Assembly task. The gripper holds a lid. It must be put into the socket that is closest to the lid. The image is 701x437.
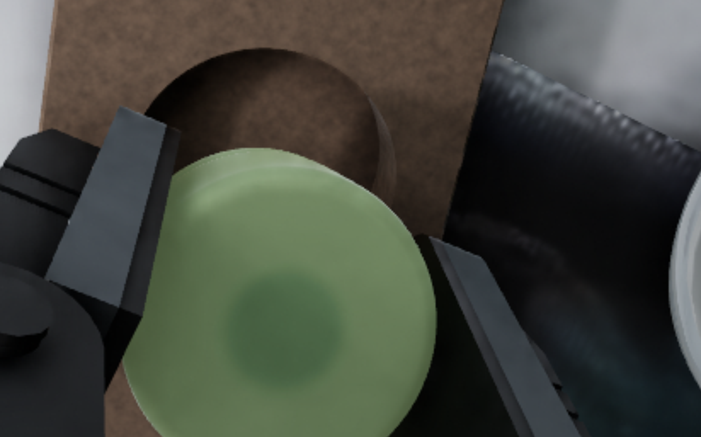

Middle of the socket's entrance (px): (261, 181)
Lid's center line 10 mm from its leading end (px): (269, 307)
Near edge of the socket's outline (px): (240, 49)
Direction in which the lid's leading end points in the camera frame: [-0.14, -0.05, 0.99]
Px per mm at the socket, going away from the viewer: 7.4
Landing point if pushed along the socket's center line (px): (244, 215)
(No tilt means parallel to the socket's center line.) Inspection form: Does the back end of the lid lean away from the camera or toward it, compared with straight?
The back end leans 12° toward the camera.
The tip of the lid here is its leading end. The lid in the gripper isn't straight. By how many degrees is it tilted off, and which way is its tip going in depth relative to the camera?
12°, tip away from the camera
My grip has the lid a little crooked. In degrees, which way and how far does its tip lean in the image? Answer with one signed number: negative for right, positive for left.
7°
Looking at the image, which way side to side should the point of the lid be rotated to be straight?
Right
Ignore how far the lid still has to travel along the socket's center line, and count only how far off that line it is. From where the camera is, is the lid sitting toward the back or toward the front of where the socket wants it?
back
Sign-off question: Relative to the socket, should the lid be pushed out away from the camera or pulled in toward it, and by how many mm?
In toward the camera, 4.3 mm
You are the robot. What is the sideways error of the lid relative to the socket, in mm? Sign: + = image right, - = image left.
-2.8 mm
